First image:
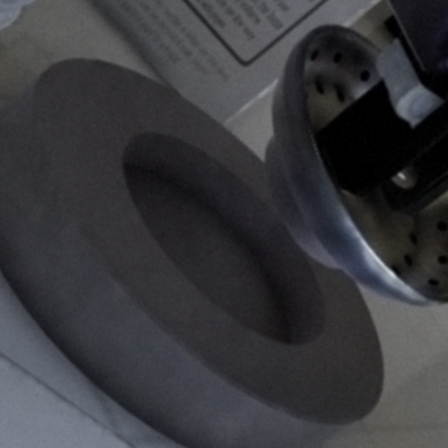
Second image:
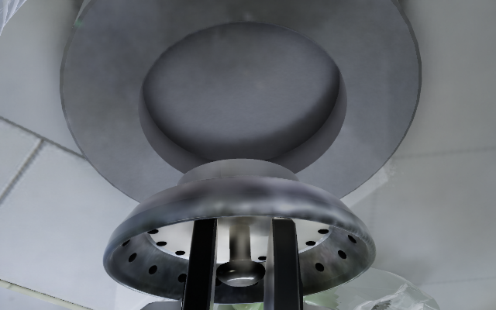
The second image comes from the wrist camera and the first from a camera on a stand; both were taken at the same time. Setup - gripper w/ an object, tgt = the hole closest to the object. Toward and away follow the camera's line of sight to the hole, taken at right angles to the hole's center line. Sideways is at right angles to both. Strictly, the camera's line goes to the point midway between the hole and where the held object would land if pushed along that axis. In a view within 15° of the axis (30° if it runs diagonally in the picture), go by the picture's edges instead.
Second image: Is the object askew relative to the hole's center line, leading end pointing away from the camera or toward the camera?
Toward

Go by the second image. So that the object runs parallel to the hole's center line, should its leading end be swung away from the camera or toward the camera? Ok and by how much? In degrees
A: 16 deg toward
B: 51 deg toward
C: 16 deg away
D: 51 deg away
C

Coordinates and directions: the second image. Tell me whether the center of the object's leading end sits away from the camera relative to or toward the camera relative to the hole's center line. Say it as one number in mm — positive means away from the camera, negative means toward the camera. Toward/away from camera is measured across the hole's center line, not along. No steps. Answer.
8.3

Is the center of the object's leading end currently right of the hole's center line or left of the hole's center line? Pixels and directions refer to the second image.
Left

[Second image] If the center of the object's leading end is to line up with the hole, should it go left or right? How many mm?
3.3 mm right
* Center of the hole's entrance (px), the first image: (231,238)
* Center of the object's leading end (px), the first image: (312,200)
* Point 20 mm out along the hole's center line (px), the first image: (285,195)
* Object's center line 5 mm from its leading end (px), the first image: (328,193)
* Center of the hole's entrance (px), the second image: (243,115)
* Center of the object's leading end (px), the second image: (238,189)
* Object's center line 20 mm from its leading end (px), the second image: (240,248)
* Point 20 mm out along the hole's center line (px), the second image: (246,154)
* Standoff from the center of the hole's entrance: 27.5 mm
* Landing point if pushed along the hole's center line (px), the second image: (235,133)
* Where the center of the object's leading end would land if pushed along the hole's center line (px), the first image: (237,259)

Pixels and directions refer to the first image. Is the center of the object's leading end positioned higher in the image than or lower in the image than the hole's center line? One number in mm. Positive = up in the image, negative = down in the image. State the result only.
-5.4

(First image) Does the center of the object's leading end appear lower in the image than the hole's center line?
Yes

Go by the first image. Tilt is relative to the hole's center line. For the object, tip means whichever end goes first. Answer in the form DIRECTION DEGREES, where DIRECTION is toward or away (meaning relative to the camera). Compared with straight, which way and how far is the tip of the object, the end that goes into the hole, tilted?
away 9

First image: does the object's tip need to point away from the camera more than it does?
no
